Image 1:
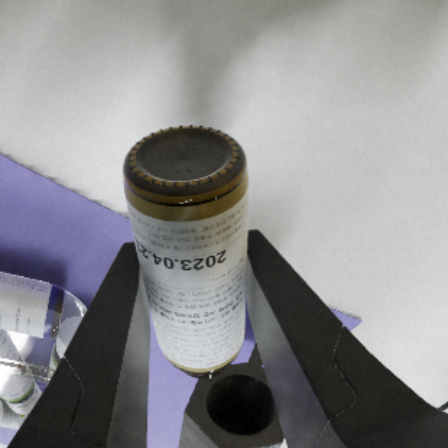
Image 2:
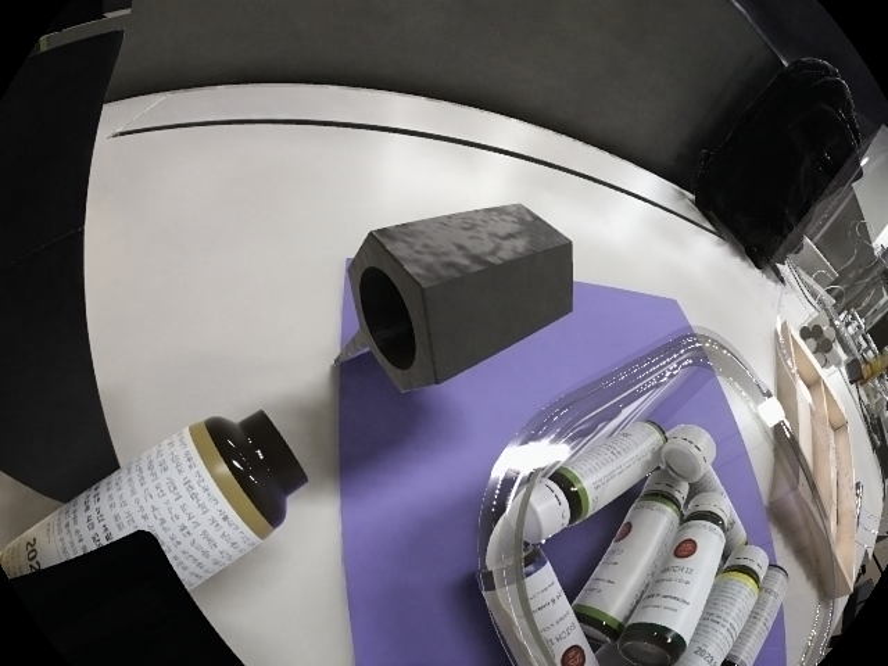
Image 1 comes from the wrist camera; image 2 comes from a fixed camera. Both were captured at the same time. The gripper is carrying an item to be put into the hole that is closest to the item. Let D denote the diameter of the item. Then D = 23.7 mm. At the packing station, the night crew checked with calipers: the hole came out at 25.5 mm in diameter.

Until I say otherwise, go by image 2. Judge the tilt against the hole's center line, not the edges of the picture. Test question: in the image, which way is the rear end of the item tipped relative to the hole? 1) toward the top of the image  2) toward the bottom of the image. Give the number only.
2

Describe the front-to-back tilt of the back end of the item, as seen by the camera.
Leaning toward the camera

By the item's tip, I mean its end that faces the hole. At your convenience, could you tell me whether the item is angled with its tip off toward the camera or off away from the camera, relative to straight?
Away

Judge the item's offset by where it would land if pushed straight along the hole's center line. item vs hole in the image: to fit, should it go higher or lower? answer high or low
high

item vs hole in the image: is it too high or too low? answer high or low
low

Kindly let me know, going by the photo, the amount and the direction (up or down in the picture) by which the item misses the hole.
Down, 15.5 mm

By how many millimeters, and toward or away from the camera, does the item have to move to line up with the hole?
7.7 mm away from the camera.

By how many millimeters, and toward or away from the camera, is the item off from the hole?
7.7 mm toward the camera.
